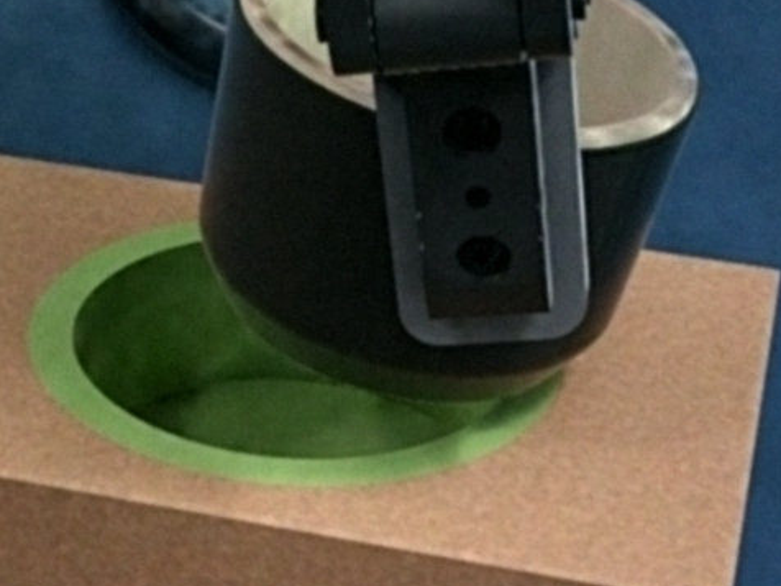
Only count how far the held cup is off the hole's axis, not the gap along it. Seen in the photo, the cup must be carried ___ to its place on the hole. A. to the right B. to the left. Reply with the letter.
B

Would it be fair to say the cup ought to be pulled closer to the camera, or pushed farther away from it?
pushed

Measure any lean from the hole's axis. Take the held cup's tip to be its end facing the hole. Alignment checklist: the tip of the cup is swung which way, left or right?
left
